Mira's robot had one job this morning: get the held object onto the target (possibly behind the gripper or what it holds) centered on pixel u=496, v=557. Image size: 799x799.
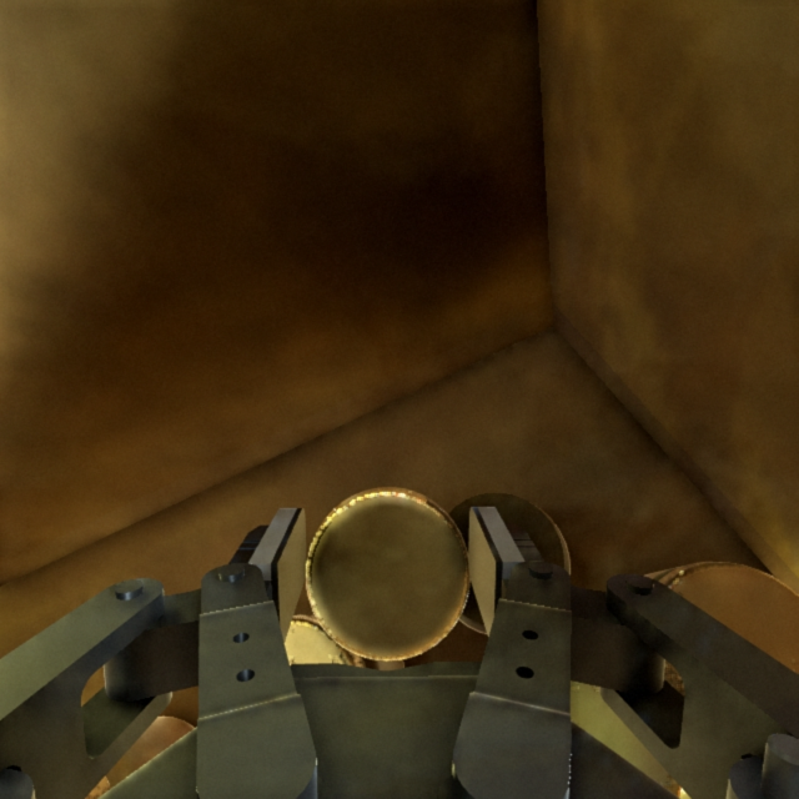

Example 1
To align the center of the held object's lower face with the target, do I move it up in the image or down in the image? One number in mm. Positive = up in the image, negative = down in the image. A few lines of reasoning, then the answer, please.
Lower end at (388, 568), target at (496, 557)
Gap along the axis ≈ 14.1 mm
Pushed straight on, it lands at (397, 570)
Its miss has a component of 12.5 px down in the image
Scale that way ≈ 3.1 px/mm
Offset = 12.5 / 3.1 = 4.0 mm
Final answer: +4.0
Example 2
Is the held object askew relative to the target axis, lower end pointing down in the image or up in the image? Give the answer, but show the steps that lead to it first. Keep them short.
Lower end at (388, 568)
10 mm back along its center line: (388, 573)
If it were straight, that would be at (381, 566)
The difference has a component of 7.4 px down in the image
At about 3.5 px/mm, that's 7.4 / 3.5 = 2.1 mm
Its tail end leans asin(2.1 / 10) = 12° that way, so its lower end points up in the image
Final answer: Up
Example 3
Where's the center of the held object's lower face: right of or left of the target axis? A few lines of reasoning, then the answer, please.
Lower end at (388, 568), target at (496, 557)
Gap along the axis ≈ 14.1 mm
Pushed straight on, it lands at (397, 570)
Its miss has a component of 99.8 px left
Scale that way ≈ 2.95 px/mm
Offset = 99.8 / 2.95 = 33.8 mm
Final answer: Left
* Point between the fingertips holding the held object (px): (387, 544)
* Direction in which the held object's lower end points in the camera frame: [-0.01, 0.16, 0.99]
